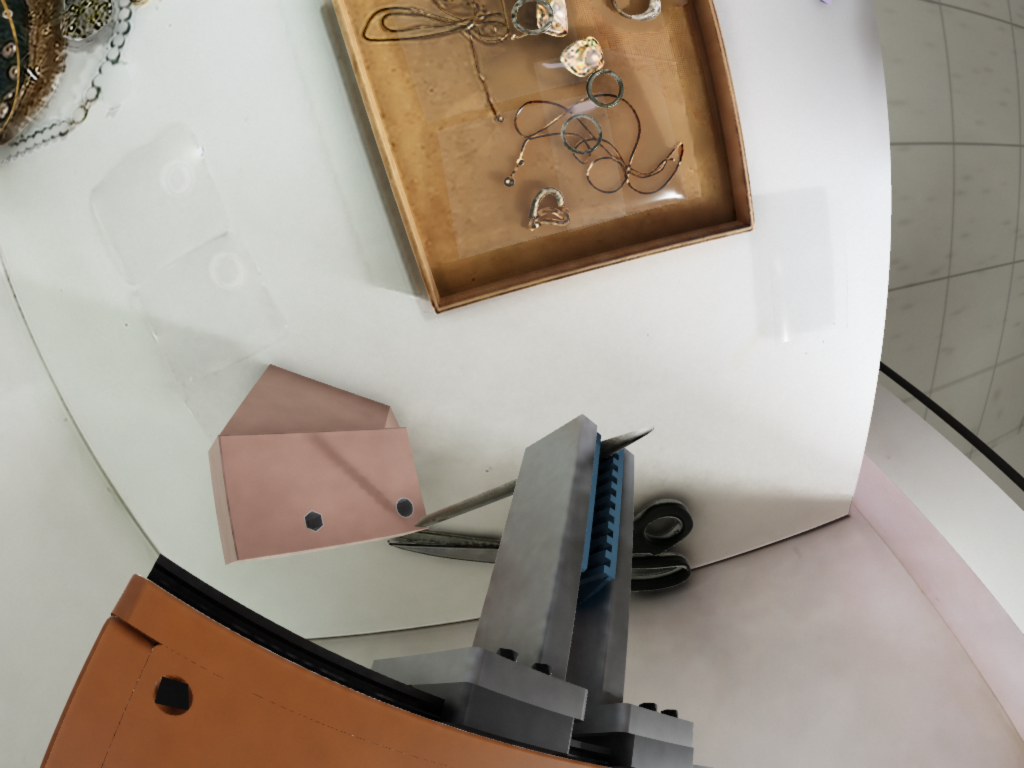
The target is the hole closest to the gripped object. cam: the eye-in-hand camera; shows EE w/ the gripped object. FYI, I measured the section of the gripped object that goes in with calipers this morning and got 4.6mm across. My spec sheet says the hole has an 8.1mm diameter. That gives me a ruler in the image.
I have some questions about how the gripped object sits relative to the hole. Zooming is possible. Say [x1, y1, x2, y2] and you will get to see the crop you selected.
[370, 470, 470, 570]
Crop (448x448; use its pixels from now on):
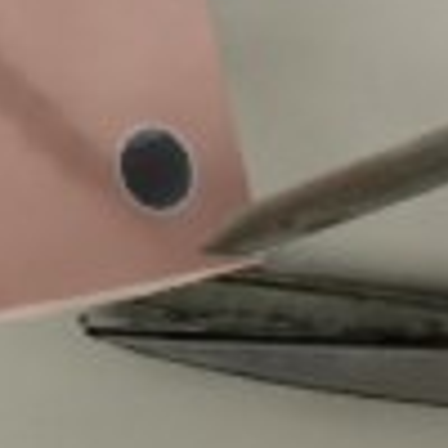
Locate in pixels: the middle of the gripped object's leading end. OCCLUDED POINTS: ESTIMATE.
[202, 248]
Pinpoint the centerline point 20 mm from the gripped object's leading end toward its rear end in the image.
[309, 207]
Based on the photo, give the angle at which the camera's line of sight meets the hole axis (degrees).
32.3
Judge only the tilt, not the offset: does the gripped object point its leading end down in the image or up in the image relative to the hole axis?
down
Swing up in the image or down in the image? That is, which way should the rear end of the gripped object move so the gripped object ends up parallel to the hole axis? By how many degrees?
1.9° down
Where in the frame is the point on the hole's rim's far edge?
[190, 157]
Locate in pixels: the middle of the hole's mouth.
[156, 168]
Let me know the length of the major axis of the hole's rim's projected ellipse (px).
85
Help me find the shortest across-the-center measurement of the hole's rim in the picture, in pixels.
69
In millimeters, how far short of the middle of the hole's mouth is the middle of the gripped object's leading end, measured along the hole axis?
2.5 mm
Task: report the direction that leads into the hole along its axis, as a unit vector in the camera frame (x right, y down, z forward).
[-0.66, 0.37, 0.66]
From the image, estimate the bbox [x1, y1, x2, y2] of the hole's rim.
[120, 127, 191, 209]
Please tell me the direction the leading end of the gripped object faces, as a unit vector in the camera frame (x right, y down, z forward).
[-0.61, 0.40, 0.68]
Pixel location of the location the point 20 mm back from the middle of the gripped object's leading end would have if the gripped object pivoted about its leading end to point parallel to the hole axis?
[320, 211]
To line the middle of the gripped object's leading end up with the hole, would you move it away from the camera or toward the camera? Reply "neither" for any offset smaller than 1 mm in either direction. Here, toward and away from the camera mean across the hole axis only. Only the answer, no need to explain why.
neither
